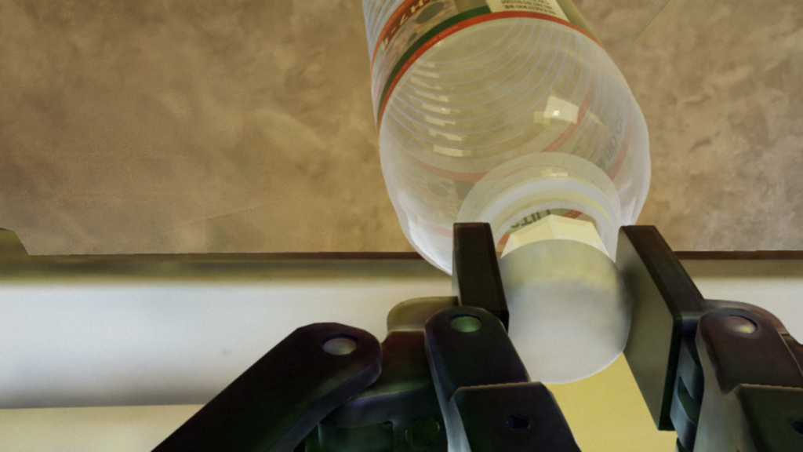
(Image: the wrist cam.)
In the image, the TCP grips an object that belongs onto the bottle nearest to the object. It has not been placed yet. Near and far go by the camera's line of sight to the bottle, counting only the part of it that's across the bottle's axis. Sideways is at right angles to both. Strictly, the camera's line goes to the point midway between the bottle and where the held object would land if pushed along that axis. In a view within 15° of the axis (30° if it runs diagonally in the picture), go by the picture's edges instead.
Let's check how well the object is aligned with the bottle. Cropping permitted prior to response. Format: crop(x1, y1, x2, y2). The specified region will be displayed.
crop(410, 140, 660, 390)
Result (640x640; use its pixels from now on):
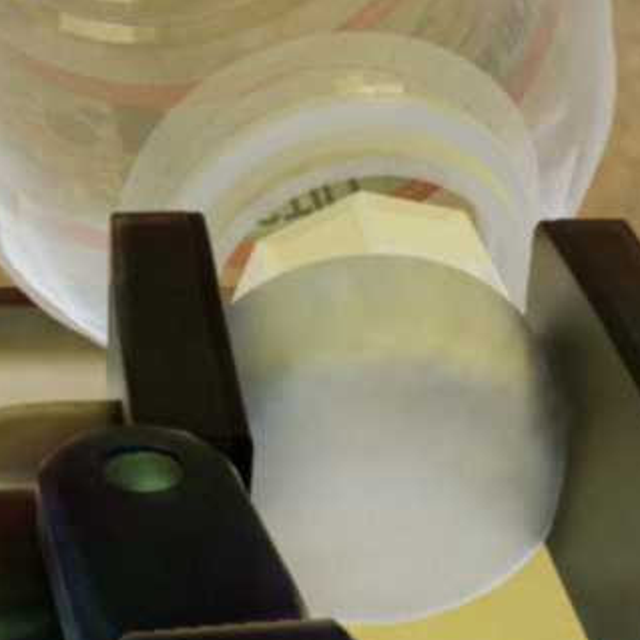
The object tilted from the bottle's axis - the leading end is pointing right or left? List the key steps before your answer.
Leading end at (360, 403)
10 mm back along its center line: (377, 489)
If it were straight, that would be at (391, 489)
The difference has a component of 12.4 px left
At about 13.96 px/mm, that's 12.4 / 13.96 = 0.9 mm
Its tail end leans asin(0.9 / 10) = 5° that way, so its leading end points right
Final answer: Right
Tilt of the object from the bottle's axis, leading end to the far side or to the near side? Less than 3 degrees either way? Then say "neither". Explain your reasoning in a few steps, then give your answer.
If it were straight, the object would be seen about 41° from end-on
It's seen about 39° from end-on
Its tail end leans 41 - 39 = 2° to the near side, so its leading end points to the far side
Final answer: neither
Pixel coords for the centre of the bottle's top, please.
(384, 365)
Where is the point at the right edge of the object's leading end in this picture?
(543, 350)
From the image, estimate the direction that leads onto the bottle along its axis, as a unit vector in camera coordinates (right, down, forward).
[-0.08, -0.56, 0.82]
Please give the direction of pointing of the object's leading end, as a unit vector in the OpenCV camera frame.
[0.01, -0.56, 0.83]
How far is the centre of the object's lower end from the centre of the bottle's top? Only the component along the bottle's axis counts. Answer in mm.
3.7 mm
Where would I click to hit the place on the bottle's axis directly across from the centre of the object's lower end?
(395, 394)
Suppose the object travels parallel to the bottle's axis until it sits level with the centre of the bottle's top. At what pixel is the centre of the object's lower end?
(349, 373)
